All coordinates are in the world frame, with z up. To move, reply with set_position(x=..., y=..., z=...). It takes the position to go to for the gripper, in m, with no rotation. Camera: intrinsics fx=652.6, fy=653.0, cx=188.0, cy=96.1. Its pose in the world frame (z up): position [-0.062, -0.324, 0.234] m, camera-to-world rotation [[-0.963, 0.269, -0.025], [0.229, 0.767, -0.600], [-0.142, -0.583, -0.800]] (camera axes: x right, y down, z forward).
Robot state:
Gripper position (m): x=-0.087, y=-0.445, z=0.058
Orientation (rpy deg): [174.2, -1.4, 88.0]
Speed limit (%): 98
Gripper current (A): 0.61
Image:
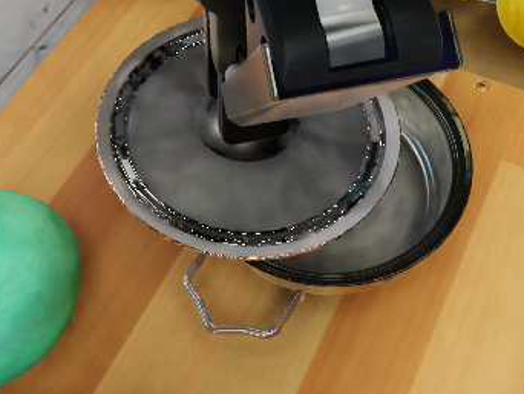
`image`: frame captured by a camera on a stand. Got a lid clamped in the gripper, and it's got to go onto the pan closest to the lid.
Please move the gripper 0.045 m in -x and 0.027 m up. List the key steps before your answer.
Now at x=-0.087, y=-0.445, z=0.058
Move by x=-0.045, y=0.000, z=0.027
x: -0.087 - 0.045 = -0.132
y: -0.445 + 0.000 = -0.445
z: 0.058 + 0.027 = 0.085
Final answer: set_position(x=-0.132, y=-0.445, z=0.085)

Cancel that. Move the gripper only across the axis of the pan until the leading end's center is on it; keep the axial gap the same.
set_position(x=-0.112, y=-0.439, z=0.058)
